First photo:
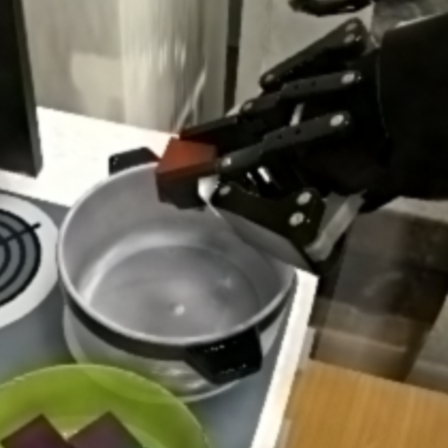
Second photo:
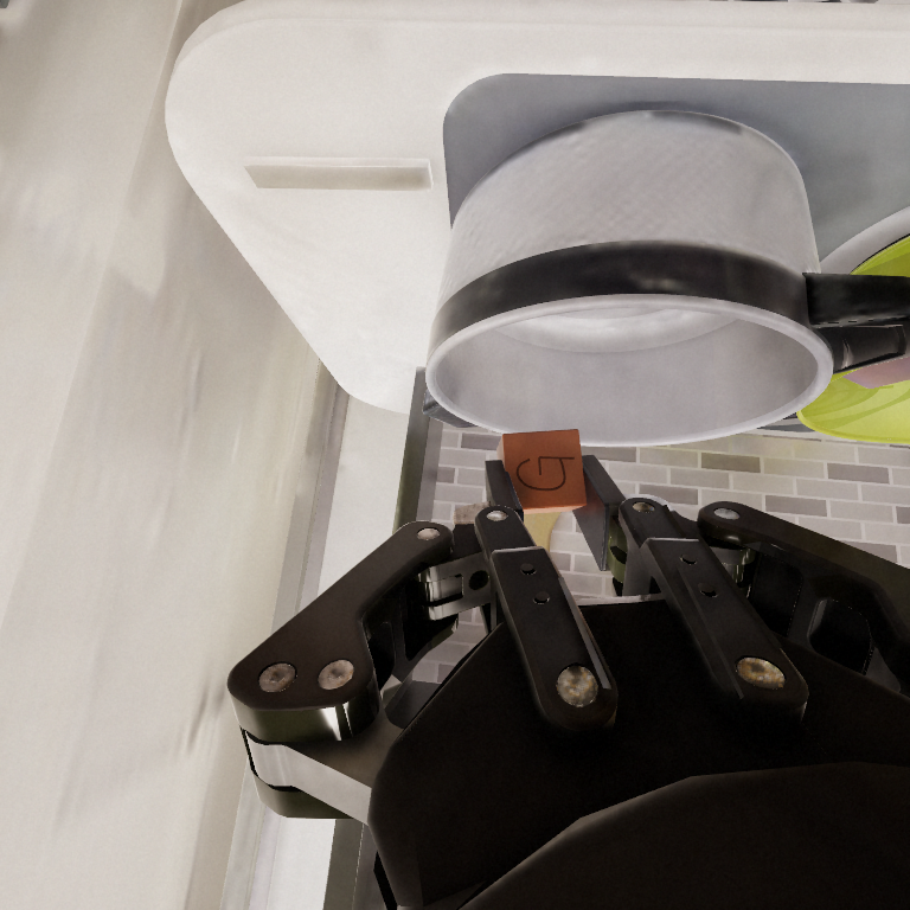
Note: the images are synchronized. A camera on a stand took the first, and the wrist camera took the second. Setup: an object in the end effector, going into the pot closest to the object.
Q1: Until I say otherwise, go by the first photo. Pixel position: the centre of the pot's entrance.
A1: [177, 241]
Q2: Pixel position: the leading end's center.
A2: [189, 189]
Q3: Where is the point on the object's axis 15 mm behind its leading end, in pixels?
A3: [187, 170]
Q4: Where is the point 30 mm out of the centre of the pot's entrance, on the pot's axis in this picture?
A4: [179, 199]
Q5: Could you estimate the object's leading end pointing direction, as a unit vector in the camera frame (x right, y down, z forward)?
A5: [0.19, 0.69, 0.70]
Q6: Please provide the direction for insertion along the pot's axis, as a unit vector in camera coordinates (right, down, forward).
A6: [0.08, 0.79, 0.61]
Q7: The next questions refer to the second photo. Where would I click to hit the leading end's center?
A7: [534, 439]
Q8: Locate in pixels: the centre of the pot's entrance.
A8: [605, 399]
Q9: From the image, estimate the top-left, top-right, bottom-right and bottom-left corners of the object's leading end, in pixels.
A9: [502, 433], [579, 428], [562, 444], [496, 448]
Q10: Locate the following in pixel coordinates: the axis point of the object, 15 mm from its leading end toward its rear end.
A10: [538, 482]
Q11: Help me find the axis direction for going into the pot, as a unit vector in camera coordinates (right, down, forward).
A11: [0.10, -0.97, 0.23]
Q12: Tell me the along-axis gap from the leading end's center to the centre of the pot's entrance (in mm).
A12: 15.6
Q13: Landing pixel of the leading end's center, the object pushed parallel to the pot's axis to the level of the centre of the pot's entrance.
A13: [537, 396]
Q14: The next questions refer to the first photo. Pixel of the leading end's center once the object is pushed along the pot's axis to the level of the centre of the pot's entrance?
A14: [188, 210]
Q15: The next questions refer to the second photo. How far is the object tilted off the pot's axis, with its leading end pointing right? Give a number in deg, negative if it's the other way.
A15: -8.6
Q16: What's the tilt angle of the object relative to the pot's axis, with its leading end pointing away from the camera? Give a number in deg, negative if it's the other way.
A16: -4.3
